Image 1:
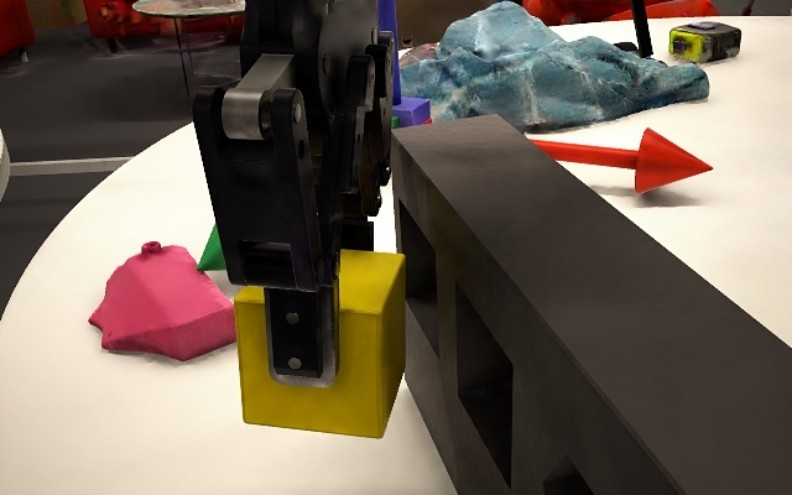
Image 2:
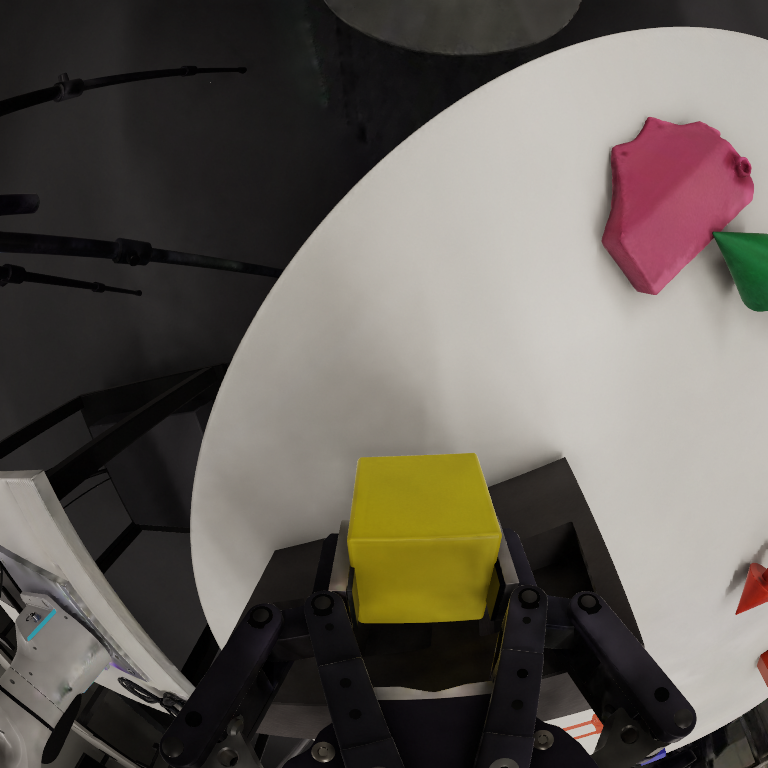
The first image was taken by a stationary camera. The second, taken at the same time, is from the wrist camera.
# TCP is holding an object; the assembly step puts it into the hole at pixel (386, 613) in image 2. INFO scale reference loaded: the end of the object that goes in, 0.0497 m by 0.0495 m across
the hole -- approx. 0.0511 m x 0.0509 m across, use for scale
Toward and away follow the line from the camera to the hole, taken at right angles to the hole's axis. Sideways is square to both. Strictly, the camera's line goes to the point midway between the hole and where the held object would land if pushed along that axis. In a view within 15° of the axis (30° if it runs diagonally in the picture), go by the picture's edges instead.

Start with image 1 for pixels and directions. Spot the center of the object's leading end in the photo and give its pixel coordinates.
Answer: [396, 343]

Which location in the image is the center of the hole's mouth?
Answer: [481, 382]

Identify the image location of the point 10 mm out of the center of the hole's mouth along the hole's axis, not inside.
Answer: [453, 388]

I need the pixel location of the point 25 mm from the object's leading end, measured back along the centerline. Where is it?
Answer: [327, 337]

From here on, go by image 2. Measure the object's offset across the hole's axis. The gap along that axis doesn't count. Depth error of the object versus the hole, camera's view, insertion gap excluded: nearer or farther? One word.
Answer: nearer

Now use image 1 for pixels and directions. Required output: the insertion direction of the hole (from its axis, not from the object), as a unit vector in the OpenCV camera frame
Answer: [0.96, -0.18, 0.21]

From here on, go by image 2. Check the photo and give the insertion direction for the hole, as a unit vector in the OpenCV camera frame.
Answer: [0.46, 0.85, 0.25]

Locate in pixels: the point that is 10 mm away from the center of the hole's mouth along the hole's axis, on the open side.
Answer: [376, 601]

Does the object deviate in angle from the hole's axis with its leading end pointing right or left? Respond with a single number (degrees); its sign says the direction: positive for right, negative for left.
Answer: -19.7

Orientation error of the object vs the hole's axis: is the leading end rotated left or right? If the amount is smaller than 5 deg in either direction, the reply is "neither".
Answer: left

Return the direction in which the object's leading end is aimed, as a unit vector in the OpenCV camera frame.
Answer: [0.04, 0.92, 0.39]

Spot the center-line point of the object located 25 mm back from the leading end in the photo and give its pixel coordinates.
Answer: [420, 539]

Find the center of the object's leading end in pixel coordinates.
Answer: [418, 578]

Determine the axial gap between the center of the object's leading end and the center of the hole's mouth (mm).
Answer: 21.8

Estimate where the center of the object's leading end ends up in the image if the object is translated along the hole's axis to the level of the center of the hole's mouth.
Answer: [438, 606]

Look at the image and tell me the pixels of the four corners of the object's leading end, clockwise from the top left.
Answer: [365, 540], [467, 537], [483, 620], [358, 625]

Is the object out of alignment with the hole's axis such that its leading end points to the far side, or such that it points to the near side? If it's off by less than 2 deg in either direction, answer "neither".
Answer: far side

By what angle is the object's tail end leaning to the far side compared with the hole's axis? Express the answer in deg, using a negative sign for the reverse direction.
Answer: -16.9

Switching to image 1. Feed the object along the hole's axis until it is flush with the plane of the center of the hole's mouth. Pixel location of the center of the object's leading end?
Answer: [454, 331]

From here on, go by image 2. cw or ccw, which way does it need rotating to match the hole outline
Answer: cw

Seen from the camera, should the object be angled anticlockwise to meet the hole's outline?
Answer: No

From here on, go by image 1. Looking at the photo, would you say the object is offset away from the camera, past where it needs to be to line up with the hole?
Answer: Yes

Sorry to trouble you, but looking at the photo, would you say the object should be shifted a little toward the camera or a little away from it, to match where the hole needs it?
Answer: toward

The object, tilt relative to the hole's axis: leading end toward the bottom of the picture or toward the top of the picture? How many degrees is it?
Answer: 17.7 deg down
